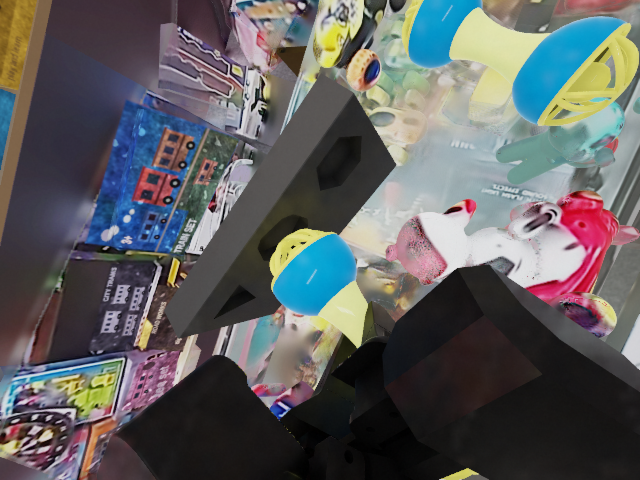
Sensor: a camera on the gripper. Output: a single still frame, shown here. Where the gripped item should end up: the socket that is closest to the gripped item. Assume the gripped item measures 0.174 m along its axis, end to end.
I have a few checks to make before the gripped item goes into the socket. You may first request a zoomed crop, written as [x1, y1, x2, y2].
[180, 140, 390, 350]
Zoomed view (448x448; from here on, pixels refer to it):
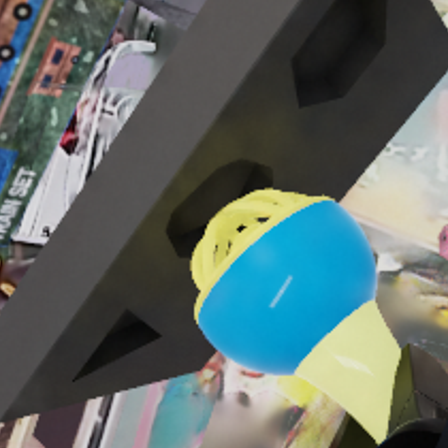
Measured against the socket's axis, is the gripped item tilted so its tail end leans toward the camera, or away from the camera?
away
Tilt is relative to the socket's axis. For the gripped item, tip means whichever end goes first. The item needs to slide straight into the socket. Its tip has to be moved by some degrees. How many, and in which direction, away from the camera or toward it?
5.1 degrees, away from the camera.
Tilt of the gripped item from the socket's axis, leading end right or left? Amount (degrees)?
0.0°
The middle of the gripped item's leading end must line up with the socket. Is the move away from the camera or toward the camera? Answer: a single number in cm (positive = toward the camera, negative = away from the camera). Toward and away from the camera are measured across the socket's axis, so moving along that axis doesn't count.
-1.48
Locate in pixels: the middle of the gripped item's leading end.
(226, 215)
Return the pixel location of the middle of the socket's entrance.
(221, 210)
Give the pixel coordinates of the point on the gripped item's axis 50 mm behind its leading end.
(319, 319)
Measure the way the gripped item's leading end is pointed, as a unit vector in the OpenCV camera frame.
[-0.65, -0.68, 0.33]
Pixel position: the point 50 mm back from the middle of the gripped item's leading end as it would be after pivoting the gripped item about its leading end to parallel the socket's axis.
(317, 317)
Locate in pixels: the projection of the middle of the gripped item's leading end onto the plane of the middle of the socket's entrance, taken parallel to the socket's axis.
(208, 195)
